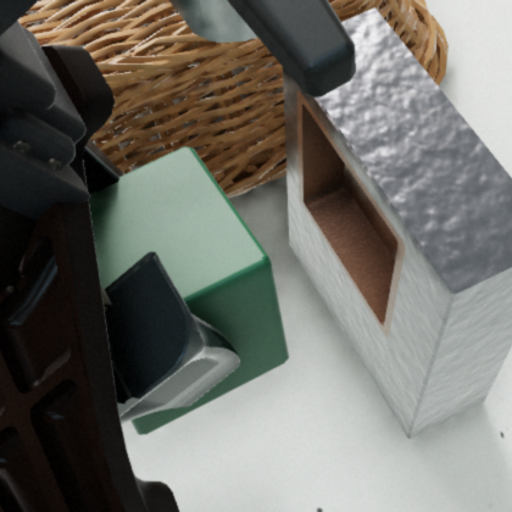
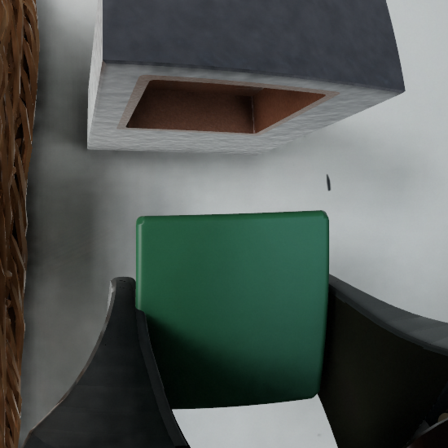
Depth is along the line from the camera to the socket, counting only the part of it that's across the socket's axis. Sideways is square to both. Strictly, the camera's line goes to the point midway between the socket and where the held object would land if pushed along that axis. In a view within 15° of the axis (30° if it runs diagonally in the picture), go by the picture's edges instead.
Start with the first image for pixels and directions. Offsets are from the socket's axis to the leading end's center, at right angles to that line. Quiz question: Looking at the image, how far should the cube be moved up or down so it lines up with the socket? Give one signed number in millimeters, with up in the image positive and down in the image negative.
-3 mm

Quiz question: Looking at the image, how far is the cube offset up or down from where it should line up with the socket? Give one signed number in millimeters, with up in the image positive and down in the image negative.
+3 mm

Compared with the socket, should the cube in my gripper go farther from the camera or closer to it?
It should go farther from the camera.

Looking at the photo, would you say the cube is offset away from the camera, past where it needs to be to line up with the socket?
No
